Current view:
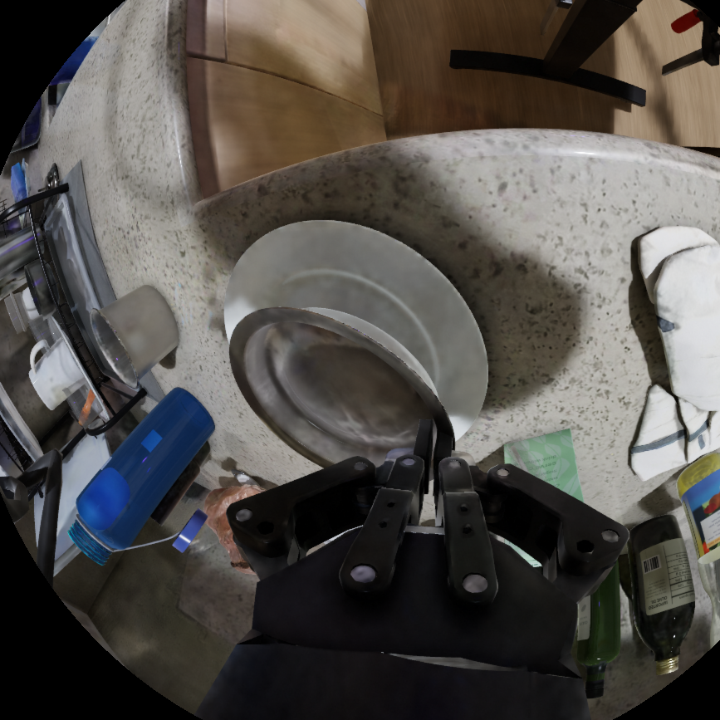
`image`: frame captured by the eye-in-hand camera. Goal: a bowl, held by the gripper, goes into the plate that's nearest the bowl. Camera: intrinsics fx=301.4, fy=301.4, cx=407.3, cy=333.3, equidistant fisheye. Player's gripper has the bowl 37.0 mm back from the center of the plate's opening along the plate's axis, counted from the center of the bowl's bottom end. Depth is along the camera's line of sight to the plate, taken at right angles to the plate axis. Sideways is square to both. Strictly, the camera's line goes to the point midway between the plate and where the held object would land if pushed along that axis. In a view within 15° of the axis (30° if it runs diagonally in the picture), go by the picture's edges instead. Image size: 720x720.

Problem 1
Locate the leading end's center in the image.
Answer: x=346, y=390
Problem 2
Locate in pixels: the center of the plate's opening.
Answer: x=332, y=367
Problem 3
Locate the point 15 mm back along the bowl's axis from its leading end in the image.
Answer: x=335, y=408
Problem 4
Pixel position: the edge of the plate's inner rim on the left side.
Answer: x=229, y=294
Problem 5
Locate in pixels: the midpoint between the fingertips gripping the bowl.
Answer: x=433, y=436
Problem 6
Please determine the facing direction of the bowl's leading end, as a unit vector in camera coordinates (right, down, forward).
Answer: [0.28, -0.55, 0.78]
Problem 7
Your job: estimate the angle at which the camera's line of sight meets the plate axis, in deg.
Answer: 46
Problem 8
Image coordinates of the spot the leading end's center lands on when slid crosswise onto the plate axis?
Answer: x=309, y=400
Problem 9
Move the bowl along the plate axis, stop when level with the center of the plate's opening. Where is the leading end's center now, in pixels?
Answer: x=366, y=355
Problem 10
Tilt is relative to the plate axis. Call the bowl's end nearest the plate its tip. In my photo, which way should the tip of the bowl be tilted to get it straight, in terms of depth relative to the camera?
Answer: Away from the camera
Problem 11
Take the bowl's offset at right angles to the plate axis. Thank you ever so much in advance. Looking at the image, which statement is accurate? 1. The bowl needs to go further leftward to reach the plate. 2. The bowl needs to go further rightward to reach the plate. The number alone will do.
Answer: 1
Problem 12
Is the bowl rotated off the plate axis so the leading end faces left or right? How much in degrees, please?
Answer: 1 deg right
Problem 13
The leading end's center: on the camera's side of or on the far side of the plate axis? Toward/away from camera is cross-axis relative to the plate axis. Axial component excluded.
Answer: camera's side
